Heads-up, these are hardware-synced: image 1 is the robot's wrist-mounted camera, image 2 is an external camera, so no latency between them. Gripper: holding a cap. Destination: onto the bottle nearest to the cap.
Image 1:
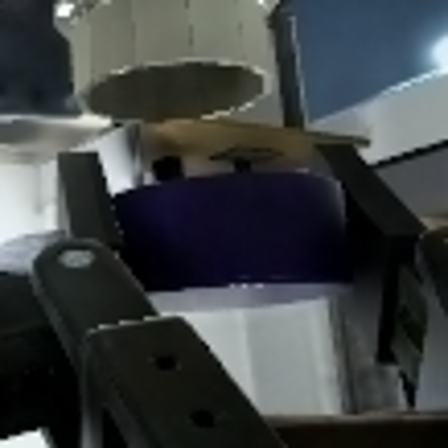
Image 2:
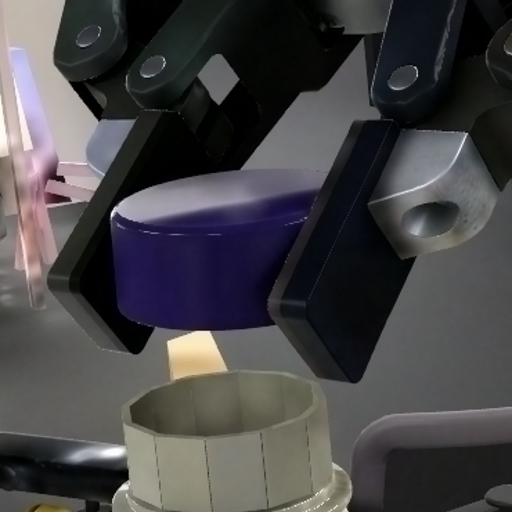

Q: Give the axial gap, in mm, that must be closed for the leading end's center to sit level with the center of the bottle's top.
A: 19.1 mm
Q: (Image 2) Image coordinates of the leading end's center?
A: [240, 295]
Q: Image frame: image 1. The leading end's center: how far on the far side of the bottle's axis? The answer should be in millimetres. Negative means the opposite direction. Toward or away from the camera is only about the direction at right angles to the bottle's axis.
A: -0.4
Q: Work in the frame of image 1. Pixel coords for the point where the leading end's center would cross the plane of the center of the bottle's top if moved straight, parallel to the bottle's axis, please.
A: [203, 91]
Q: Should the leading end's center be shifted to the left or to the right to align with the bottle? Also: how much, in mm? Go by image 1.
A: Left, 5.2 mm
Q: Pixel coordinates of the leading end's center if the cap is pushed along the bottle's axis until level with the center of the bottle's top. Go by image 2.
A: [251, 403]
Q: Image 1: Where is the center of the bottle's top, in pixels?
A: [174, 94]
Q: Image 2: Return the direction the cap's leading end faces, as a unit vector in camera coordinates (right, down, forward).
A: [0.12, 0.95, 0.29]
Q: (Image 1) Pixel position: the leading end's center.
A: [215, 197]
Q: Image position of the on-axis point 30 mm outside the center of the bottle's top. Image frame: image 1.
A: [190, 264]
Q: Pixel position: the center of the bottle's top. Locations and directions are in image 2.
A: [223, 402]
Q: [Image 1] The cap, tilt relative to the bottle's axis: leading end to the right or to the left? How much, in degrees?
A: 0 deg
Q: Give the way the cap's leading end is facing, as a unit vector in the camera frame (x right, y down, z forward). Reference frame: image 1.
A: [-0.04, -0.94, 0.33]
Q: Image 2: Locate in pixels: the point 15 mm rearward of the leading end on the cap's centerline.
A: [231, 208]
